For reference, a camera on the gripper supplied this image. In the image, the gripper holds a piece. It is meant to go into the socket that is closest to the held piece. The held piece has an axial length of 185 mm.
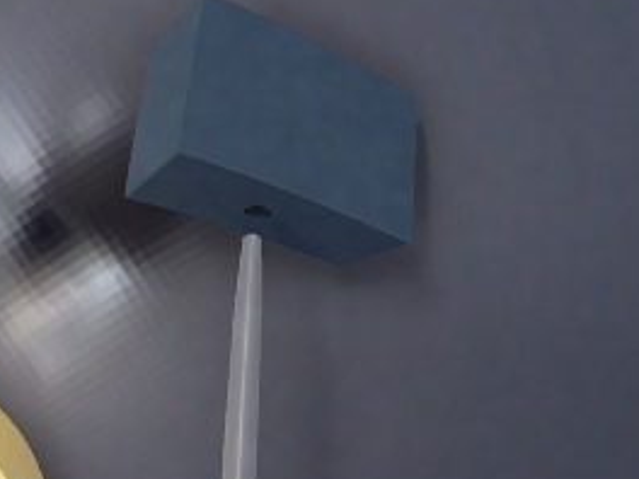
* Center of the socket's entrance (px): (259, 212)
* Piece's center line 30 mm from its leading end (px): (242, 390)
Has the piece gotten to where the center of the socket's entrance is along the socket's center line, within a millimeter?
No
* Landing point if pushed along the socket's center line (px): (255, 197)
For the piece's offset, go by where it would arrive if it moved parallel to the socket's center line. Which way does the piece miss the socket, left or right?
left
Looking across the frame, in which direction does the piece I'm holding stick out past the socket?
To the left.
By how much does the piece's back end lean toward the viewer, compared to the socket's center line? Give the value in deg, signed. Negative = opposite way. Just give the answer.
-0.3
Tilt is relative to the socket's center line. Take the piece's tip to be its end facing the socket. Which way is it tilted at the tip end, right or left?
left
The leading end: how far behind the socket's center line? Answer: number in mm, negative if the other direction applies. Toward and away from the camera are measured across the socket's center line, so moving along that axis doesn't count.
-6.2
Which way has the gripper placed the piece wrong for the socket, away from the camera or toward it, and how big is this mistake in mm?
Toward the camera, 6.2 mm.
